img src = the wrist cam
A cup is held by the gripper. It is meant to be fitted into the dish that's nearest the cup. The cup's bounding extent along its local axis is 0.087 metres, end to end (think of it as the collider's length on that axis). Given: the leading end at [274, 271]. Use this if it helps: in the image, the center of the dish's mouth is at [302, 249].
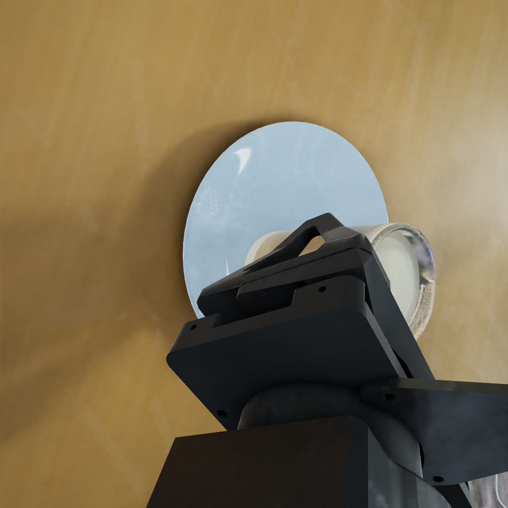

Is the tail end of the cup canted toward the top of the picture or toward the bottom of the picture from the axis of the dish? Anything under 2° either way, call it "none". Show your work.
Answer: Leading end at [274, 271]
50 mm back along its center line: [337, 279]
If it were straight, that would be at [329, 284]
The difference has a component of 6.6 px toward the top of the picture
At about 2.02 px/mm, that's 6.6 / 2.02 = 3.3 mm
Its tail end leans asin(3.3 / 50) = 4° that way, so its leading end points toward the bottom of the picture
Answer: up
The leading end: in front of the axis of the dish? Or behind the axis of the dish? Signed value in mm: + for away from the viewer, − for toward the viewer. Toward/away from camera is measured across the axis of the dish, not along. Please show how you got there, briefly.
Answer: Leading end at [274, 271], dish at [302, 249]
Gap along the axis ≈ 2.5 mm
Pushed straight in, it lands at [272, 270]
Its miss has a component of 26.1 px toward the viewer
Scale that way ≈ 1.31 px/mm
Offset = 26.1 / 1.31 = 19.9 mm
Answer: -19.9
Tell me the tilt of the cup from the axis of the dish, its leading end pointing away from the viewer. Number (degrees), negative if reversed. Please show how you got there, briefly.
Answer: If it were straight, the cup would be seen about 34° from end-on
It's seen about 39° from end-on
Its tail end leans 39 - 34 = 5° away from the viewer, so its leading end points toward the viewer
Answer: -5
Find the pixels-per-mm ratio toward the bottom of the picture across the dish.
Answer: 1.6
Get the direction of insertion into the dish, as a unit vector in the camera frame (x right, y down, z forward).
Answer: [-0.50, -0.10, 0.86]
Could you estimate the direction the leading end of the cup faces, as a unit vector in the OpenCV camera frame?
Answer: [-0.59, -0.05, 0.81]
